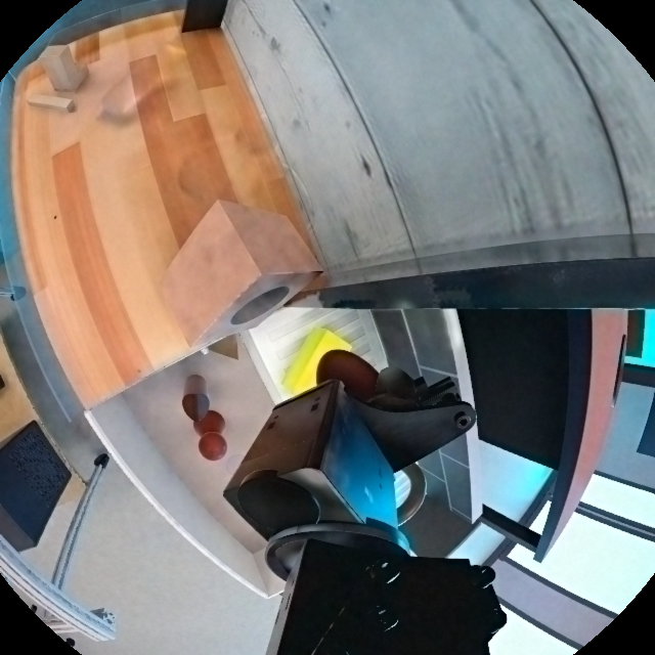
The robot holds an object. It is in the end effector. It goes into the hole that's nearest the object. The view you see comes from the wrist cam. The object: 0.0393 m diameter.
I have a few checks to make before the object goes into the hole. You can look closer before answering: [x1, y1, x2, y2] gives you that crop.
[170, 190, 410, 430]
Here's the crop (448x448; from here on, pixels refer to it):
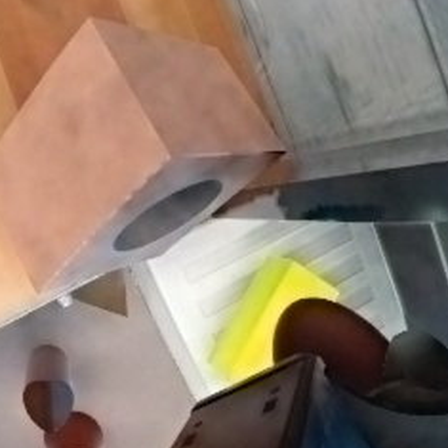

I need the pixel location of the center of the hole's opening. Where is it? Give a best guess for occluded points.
x=168, y=216

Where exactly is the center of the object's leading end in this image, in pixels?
x=291, y=302

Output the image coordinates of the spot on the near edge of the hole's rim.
x=155, y=203

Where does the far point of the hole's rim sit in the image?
x=179, y=227

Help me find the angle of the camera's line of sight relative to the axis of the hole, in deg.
75 deg

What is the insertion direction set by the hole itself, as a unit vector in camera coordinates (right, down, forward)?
[-0.54, -0.84, 0.07]

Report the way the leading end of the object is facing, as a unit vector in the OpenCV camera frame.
[-0.53, -0.84, 0.13]

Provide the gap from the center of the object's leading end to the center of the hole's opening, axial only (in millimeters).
43.5 mm

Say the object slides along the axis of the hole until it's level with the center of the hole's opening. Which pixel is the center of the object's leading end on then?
x=218, y=185

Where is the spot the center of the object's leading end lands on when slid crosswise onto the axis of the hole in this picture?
x=240, y=335

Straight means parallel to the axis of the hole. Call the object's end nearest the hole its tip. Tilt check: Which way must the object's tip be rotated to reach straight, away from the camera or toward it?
The tip must be rotated 3° toward the camera.

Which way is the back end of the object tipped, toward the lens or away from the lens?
Toward the lens

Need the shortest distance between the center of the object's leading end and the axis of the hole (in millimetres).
18.7 mm
